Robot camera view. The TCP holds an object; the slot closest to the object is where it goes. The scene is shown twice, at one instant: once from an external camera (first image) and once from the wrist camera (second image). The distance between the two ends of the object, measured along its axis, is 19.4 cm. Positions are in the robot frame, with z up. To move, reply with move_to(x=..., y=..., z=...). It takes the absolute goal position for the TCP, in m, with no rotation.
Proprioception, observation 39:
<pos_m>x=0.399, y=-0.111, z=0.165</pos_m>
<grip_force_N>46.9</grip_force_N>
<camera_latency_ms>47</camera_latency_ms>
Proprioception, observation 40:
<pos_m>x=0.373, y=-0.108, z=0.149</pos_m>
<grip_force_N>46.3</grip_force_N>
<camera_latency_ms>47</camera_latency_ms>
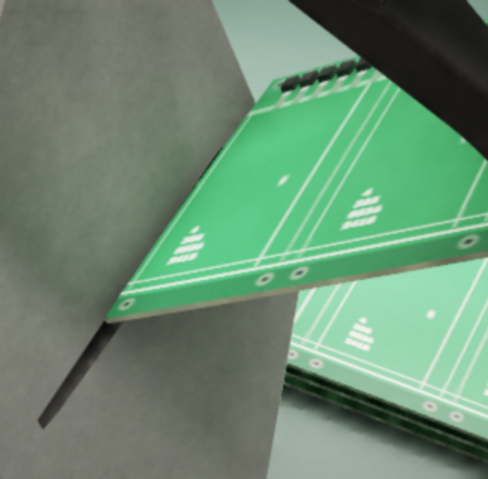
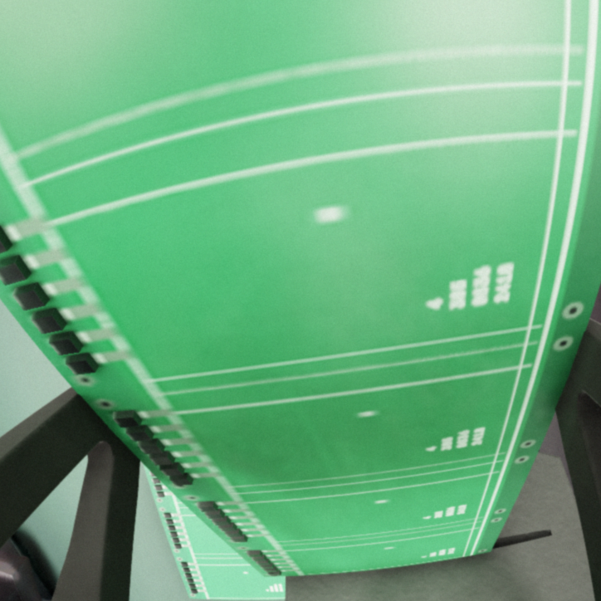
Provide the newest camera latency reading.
47 ms

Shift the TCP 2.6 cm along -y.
move_to(x=0.373, y=-0.134, z=0.149)
